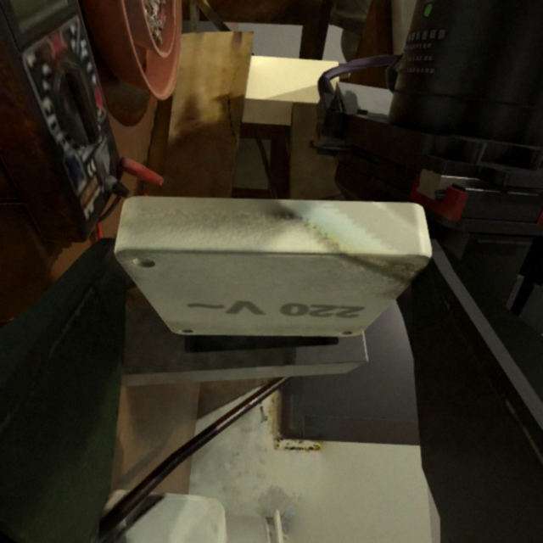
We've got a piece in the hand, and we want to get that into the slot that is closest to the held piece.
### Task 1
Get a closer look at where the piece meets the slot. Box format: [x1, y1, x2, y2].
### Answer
[120, 180, 410, 470]
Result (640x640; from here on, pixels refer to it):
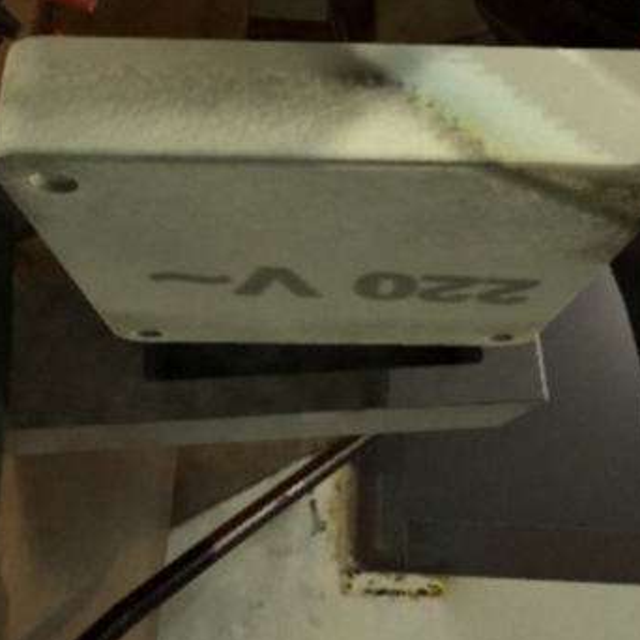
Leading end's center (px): [325, 307]
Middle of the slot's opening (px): [313, 336]
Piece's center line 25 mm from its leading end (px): [329, 264]
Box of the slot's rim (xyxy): [142, 292, 483, 381]
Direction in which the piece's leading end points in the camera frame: [-0.04, 0.41, 0.91]
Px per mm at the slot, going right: 4.1
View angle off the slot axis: 12°
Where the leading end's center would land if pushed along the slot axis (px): [321, 349]
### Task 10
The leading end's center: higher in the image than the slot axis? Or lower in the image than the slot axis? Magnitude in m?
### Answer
Lower, 0.0033 m
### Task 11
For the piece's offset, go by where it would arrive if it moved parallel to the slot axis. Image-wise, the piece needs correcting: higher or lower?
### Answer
Higher
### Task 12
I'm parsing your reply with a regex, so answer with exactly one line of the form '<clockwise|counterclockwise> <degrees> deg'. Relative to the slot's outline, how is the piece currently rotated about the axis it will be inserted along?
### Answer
clockwise 4 deg
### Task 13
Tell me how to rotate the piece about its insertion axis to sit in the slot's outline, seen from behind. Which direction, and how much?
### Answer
Counterclockwise, 4 degrees
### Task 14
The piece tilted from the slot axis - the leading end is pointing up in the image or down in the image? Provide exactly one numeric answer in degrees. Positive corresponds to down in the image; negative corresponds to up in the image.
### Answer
3
